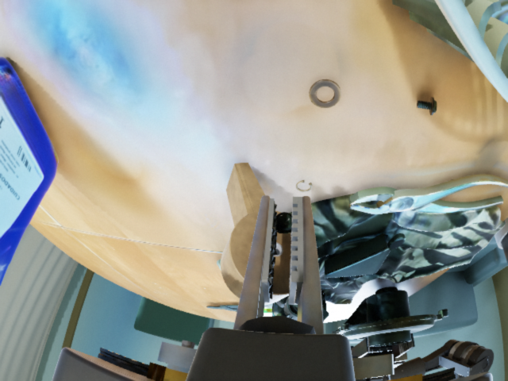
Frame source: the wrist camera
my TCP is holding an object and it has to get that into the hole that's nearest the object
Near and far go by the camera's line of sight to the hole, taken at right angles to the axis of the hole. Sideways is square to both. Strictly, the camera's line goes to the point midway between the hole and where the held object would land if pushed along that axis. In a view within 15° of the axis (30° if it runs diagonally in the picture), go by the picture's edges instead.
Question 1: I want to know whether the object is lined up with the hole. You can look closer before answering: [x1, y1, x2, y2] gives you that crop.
[230, 190, 330, 290]
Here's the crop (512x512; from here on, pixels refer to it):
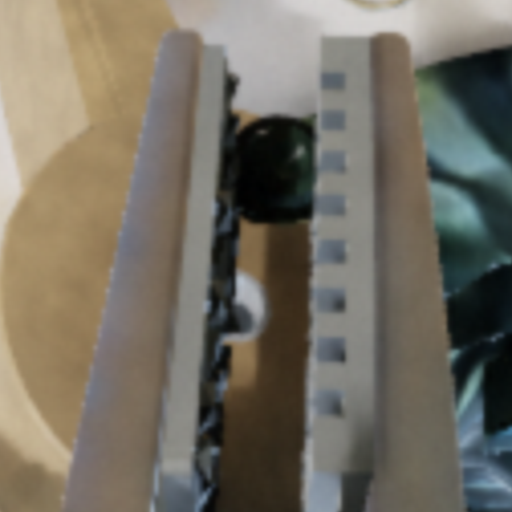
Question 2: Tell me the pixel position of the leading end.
(257, 202)
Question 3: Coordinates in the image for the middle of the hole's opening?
(233, 304)
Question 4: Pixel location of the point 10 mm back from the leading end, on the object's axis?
(285, 164)
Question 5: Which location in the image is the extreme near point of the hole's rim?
(214, 326)
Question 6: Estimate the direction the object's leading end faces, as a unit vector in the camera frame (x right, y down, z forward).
[-0.14, 0.46, 0.87]
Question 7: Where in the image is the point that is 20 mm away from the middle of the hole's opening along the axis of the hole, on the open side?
(309, 220)
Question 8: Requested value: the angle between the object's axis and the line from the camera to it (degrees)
24°
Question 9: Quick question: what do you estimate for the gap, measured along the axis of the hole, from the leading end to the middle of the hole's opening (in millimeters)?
17 mm
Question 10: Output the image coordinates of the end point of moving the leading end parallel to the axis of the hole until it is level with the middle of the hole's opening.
(198, 276)
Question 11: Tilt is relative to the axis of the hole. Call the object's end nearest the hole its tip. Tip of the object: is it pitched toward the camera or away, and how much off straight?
Away, 12°
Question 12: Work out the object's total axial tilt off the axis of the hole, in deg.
12°
